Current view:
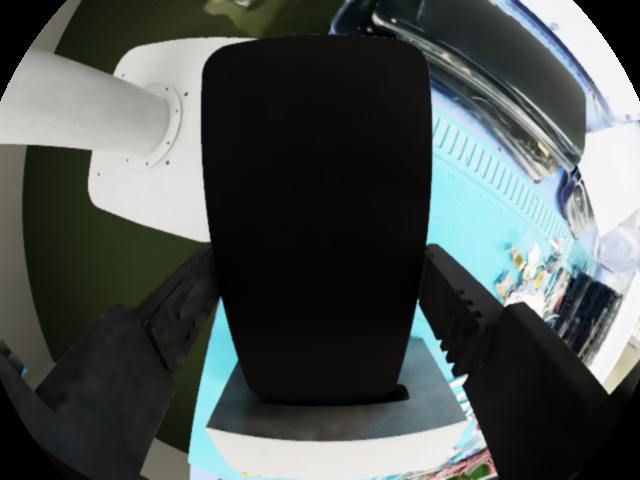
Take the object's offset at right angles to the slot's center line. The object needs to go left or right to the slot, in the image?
Right
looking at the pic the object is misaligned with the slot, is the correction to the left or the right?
to the right
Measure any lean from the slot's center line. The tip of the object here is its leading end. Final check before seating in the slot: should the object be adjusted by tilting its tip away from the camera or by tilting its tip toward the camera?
It should be adjusted by tilting its tip 6° toward the camera.
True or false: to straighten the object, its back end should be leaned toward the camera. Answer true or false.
false
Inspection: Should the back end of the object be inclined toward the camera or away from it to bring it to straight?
The back end should be inclined 6° away from the camera.
